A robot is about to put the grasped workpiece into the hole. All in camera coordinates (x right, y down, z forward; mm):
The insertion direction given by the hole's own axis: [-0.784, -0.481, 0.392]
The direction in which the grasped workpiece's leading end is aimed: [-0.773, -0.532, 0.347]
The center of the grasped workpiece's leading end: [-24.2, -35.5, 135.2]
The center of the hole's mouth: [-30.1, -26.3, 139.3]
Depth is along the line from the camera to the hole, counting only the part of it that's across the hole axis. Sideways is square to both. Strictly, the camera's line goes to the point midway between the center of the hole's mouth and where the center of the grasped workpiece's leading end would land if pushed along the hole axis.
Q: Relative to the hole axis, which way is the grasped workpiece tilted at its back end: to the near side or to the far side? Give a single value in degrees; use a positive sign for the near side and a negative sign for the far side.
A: -2.5
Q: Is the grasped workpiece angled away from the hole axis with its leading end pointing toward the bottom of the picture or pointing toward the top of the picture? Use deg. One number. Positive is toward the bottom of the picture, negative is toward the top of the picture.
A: -3.1
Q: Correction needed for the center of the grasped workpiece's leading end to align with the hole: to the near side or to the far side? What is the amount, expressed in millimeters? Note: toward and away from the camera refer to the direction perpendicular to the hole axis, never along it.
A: Far side, 2 mm
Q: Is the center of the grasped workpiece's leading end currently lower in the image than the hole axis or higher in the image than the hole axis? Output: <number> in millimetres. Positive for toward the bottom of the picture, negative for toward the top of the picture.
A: -11
